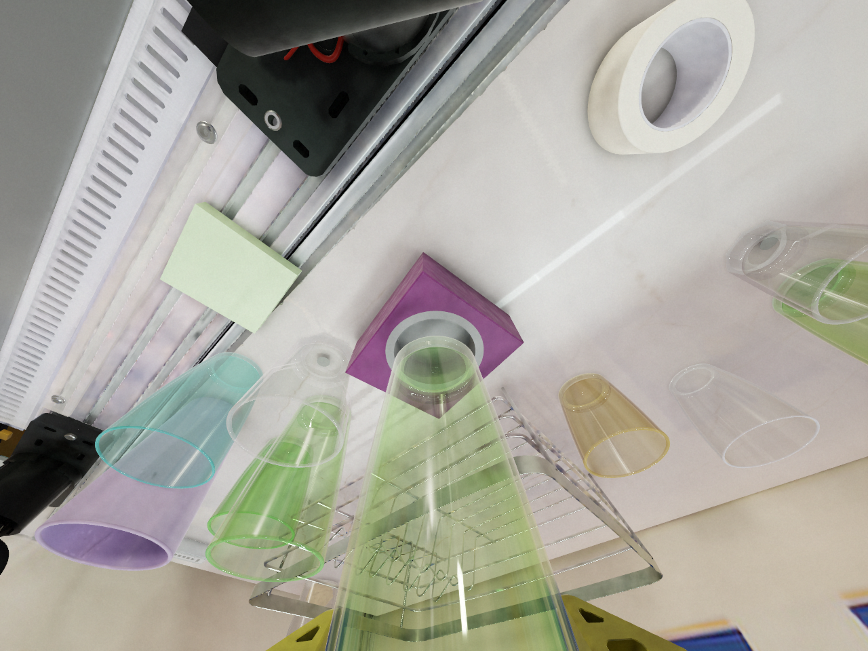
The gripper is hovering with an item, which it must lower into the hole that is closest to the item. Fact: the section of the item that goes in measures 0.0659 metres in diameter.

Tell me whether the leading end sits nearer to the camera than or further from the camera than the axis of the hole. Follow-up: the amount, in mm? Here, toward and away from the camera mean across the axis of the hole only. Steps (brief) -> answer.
Leading end at [434, 366], hole at [434, 354]
Gap along the axis ≈ 23.1 mm
Pushed straight in, it lands at [433, 348]
Its miss has a component of 6.0 px nearer to the camera
Scale that way ≈ 0.98 px/mm
Offset = 6.0 / 0.98 = 6.1 mm
=> 6.1 mm nearer

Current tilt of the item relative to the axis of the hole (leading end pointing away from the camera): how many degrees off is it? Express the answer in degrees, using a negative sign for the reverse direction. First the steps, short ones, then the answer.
Leading end at [434, 366]
50 mm back along its center line: [438, 427]
If it were straight, that would be at [437, 422]
The difference has a component of 5.2 px further from the camera
At about 1.13 px/mm, that's 5.2 / 1.13 = 4.6 mm
Its back end leans asin(4.6 / 50) = 5° that way, so its leading end points nearer to the camera
=> -5

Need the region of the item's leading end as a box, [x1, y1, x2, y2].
[393, 335, 475, 393]

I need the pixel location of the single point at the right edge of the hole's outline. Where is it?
[475, 352]

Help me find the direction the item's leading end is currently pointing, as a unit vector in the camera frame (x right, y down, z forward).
[-0.04, -0.60, 0.80]

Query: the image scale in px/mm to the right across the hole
1.2

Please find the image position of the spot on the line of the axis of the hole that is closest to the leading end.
[435, 372]
